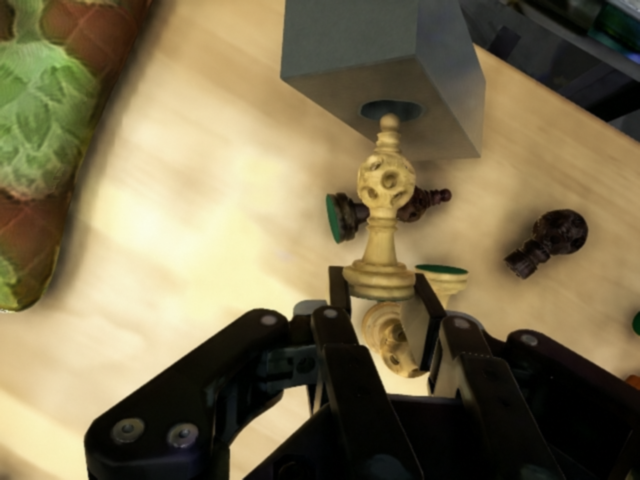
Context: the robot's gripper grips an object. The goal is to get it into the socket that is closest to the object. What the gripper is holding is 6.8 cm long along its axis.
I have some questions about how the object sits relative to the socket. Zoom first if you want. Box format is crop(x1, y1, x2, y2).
crop(250, 30, 560, 340)
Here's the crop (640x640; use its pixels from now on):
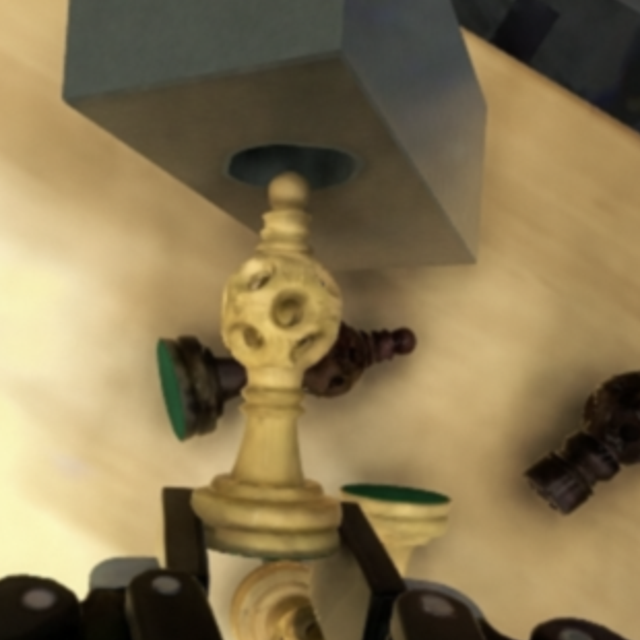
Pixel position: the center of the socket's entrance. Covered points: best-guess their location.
x=291, y=168
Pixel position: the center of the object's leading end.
x=290, y=173
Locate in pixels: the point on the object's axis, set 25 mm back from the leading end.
x=281, y=311
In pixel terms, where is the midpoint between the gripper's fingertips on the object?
x=251, y=535
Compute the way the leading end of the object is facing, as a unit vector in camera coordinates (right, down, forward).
[0.06, -1.00, -0.07]
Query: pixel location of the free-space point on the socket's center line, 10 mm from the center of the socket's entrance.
x=287, y=223
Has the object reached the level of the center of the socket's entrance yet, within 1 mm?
yes
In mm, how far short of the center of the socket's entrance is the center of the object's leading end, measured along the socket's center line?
1 mm
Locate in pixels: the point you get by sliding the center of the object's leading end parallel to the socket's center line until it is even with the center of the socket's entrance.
x=290, y=168
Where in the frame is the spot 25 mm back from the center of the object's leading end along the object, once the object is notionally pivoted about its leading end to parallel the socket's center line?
x=281, y=310
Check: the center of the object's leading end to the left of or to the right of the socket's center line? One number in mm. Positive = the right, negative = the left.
0
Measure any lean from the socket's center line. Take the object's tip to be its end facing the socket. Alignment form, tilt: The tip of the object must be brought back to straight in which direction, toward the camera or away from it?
The tip must be brought back 5° away from the camera.
